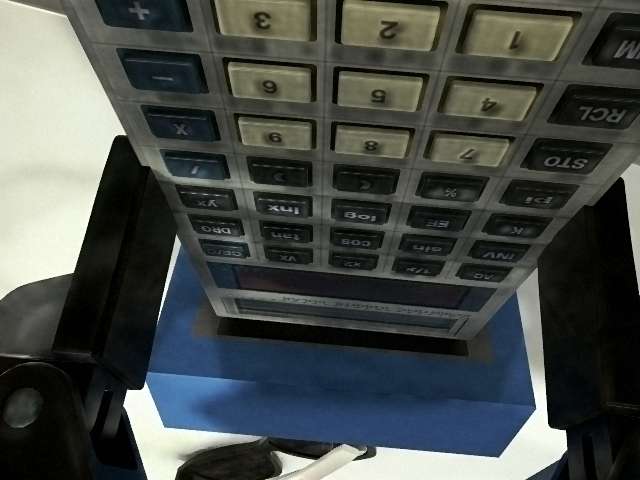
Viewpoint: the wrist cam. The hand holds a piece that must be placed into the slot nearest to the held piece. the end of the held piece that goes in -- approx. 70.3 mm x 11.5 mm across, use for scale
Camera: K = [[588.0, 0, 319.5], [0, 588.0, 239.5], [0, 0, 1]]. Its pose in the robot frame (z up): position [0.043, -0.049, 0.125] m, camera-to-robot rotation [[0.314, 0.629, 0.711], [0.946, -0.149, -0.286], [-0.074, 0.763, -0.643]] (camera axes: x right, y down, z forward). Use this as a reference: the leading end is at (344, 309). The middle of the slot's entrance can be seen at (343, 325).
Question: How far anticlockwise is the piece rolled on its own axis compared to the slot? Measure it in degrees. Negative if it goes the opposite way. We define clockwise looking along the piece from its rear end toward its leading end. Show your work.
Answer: Across its leading end, its midline runs from (220, 297) to (470, 321)
Matched to the slot, that would run from (219, 299) to (470, 319)
So it's rolled about 1° clockwise
=> -1

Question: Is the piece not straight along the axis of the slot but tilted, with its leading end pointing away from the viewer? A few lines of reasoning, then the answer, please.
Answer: If it were straight, the piece would be seen about 34° from end-on
It's seen about 18° from end-on
Its rear end leans 34 - 18 = 16° toward the viewer, so its leading end points away from the viewer
=> yes

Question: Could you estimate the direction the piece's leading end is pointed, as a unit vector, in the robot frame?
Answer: [0.91, -0.33, -0.26]

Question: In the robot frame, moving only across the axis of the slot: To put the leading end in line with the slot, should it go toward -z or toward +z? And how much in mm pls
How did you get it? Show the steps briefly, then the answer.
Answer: Move to the right ≈ 0.3 mm, along [0.35, 0.93, 0.07]
Move away from the viewer ≈ 0.7 mm, along [0.02, 0.06, -1.00]
z: 0.3 × 0.07 + 0.7 × -1.0 = -0.7 mm
=> 0.7 mm -z

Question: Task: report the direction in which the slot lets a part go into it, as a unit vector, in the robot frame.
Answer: [0.93, -0.35, 0.00]
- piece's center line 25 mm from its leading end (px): (349, 277)
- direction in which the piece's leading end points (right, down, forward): [-0.01, 0.42, 0.91]
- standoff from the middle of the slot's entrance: 9.4 mm
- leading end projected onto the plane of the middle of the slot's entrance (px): (342, 327)
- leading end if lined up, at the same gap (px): (345, 307)
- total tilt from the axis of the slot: 15 degrees
